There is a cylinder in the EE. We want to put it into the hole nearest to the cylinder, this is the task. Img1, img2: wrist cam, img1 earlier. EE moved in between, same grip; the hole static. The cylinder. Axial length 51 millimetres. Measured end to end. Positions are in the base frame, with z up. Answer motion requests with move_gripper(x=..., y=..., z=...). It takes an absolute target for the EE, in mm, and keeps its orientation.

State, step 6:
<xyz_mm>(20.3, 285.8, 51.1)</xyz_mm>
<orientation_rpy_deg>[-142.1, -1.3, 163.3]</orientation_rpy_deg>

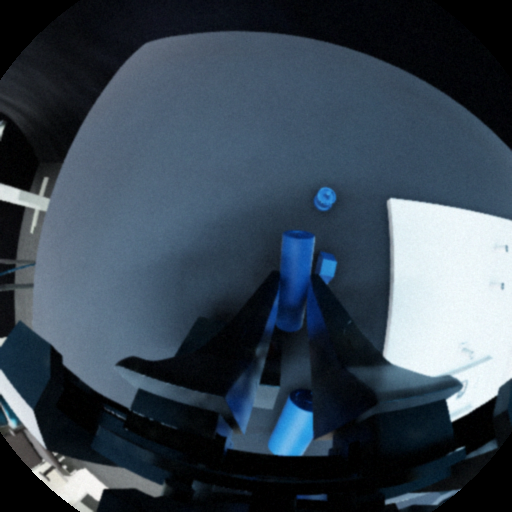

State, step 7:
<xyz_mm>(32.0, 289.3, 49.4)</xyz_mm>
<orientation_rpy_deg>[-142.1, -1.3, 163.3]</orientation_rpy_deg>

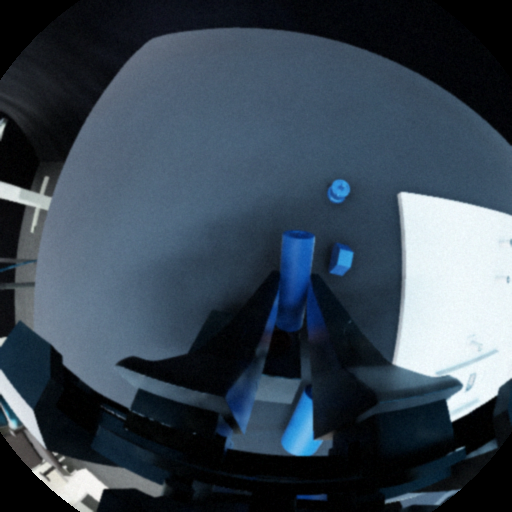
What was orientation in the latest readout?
[-142.1, -1.3, 163.3]
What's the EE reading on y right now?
289.3 mm
